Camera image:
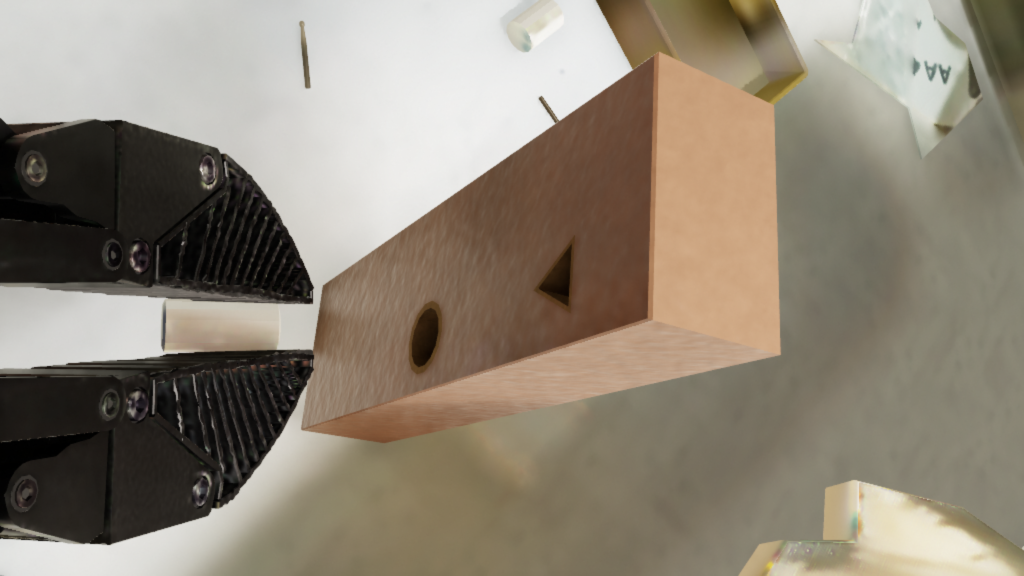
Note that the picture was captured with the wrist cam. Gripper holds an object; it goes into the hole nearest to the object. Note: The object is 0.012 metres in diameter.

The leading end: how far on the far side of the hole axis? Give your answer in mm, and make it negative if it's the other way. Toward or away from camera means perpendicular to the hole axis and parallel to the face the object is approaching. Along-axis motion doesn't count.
+11.8
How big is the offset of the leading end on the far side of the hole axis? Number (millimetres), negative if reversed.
+11.8
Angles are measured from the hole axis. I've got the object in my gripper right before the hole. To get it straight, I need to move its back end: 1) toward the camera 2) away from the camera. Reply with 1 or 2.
1
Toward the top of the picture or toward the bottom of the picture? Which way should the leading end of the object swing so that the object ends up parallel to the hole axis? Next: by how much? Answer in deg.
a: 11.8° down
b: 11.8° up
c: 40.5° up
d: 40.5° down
a
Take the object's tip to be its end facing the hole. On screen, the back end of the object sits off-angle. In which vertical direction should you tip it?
Up
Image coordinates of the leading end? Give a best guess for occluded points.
x=277, y=326
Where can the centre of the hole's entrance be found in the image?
x=424, y=337
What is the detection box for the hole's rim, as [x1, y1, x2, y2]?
[411, 307, 438, 366]
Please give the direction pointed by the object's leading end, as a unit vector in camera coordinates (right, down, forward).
[0.91, 0.03, 0.42]
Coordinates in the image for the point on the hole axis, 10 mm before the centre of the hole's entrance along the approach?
x=386, y=328
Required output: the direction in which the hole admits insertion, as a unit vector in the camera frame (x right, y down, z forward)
[0.85, 0.23, 0.48]
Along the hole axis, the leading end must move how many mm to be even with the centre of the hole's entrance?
32.3 mm
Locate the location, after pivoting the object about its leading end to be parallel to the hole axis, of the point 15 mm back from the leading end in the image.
x=212, y=312
